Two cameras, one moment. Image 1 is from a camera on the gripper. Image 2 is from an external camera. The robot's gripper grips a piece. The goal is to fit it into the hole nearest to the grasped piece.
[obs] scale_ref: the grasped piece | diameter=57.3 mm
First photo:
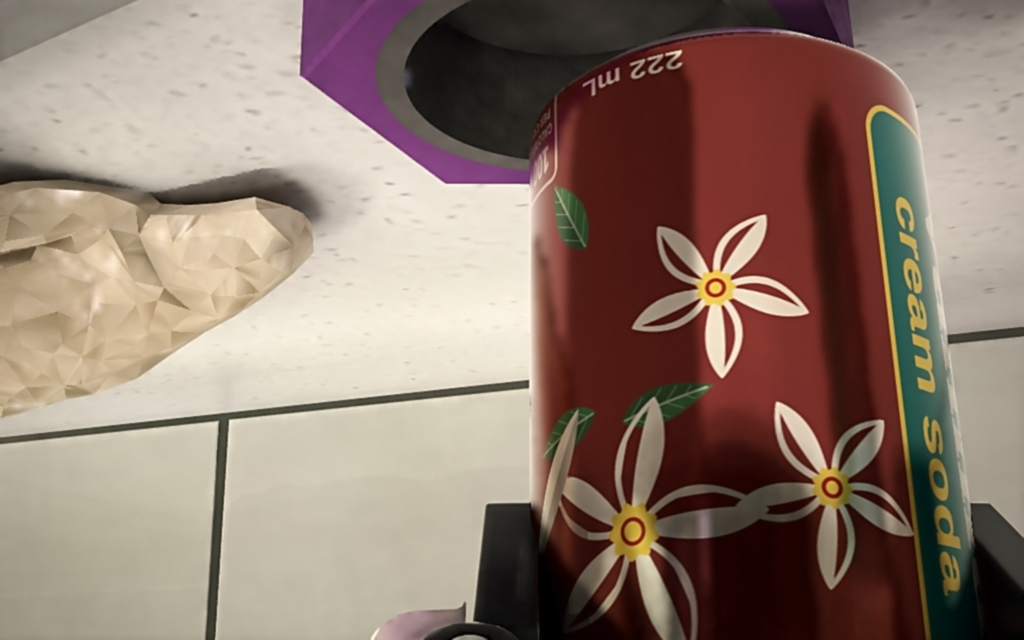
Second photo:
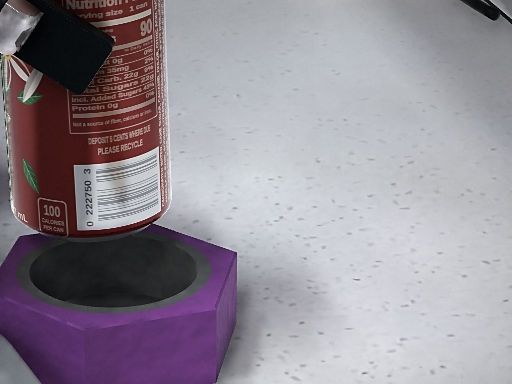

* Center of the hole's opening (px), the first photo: (582, 81)
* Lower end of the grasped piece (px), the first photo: (715, 112)
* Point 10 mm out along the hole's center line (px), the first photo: (585, 136)
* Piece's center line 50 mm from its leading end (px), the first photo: (736, 429)
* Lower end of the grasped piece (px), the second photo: (92, 215)
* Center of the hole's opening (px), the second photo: (113, 270)
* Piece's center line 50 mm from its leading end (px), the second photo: (85, 84)
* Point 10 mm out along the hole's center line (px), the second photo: (113, 244)
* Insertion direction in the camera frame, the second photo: [-0.01, 0.92, 0.39]
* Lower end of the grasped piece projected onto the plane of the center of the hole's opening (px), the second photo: (93, 245)
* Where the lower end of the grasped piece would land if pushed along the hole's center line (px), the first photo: (710, 44)
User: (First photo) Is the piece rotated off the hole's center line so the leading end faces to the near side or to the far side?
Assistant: Far side
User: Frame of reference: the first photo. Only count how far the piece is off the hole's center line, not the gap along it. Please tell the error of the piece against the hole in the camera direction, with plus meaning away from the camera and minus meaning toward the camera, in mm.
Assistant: -7.8 mm
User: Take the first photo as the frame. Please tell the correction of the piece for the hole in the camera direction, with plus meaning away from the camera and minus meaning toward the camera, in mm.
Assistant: +7.8 mm
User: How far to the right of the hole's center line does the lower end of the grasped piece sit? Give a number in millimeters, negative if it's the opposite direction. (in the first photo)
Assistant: 20.6
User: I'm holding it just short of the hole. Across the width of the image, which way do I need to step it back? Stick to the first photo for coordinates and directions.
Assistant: To the left.
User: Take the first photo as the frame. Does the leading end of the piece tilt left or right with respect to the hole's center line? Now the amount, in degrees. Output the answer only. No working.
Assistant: Right, 1°
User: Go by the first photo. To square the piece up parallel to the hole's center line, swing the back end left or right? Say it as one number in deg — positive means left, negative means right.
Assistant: -1
